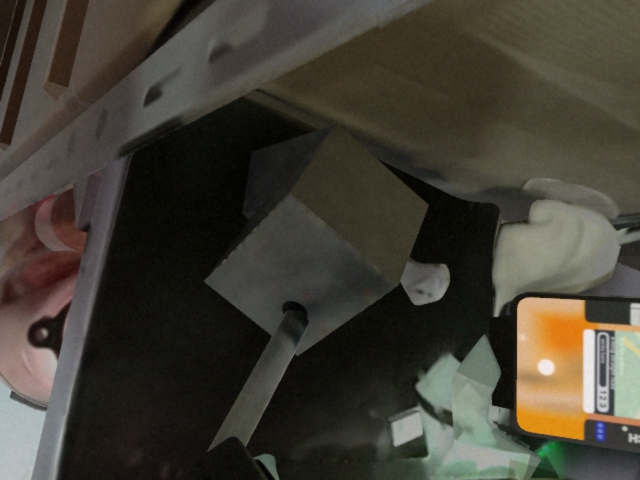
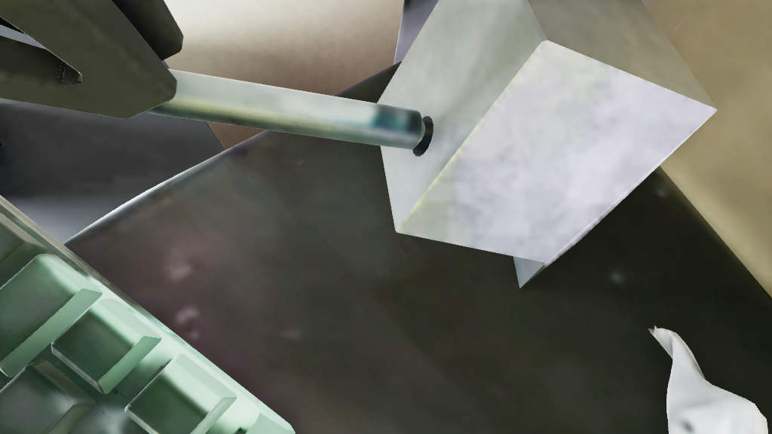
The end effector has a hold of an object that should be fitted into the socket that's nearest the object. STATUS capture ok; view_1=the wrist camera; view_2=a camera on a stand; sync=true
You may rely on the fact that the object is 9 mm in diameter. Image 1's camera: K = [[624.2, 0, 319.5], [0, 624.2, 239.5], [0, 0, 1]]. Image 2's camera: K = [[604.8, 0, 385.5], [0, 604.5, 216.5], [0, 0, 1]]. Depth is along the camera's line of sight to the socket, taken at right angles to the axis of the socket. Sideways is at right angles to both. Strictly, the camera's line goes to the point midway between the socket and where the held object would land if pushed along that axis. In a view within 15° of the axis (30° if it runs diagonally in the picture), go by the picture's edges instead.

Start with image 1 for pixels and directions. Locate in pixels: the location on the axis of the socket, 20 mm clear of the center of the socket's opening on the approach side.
[272, 352]

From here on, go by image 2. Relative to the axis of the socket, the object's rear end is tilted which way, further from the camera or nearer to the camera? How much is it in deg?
further, 3 degrees

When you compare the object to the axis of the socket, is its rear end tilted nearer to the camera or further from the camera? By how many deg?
further, 3 degrees

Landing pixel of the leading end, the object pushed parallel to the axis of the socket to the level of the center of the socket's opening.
[428, 133]

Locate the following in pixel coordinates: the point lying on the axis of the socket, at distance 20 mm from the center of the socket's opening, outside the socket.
[344, 113]

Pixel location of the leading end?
[421, 131]

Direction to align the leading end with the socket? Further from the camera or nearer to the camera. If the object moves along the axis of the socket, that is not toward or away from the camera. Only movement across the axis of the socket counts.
further

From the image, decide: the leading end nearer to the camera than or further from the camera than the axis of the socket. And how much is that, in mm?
nearer, 3 mm

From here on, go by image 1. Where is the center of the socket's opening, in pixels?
[294, 311]

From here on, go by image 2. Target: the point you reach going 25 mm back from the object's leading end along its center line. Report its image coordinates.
[315, 115]

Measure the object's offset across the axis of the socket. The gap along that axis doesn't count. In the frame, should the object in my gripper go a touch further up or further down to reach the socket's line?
down

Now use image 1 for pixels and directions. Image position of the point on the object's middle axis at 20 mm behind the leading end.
[274, 360]

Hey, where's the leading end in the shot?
[299, 314]

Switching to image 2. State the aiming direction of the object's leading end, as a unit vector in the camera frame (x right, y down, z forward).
[0.93, 0.09, 0.36]

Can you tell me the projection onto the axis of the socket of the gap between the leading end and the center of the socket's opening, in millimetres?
2 mm

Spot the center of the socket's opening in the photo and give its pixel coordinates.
[422, 136]

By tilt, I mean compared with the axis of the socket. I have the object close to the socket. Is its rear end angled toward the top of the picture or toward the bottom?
Bottom

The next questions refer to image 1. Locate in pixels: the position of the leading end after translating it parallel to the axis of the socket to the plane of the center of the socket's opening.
[301, 311]

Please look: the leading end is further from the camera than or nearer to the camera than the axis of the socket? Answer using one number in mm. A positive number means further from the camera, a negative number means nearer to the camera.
-2

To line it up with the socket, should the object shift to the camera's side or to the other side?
the other side
